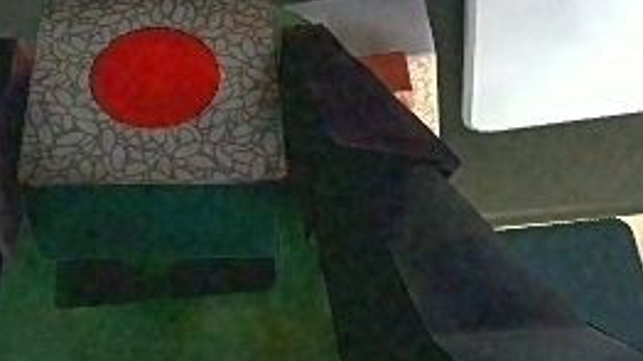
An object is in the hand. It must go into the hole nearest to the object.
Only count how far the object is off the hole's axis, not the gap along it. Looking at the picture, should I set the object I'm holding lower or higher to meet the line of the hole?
lower

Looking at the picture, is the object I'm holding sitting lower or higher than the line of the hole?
higher

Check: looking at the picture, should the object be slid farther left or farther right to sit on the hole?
Farther left

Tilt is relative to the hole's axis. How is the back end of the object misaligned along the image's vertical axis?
Tilted up

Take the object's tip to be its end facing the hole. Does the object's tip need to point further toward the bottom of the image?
No

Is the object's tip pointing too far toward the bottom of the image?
Yes

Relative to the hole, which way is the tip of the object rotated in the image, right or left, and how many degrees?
Left, 14 degrees

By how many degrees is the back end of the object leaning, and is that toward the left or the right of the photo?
14°, toward the right.
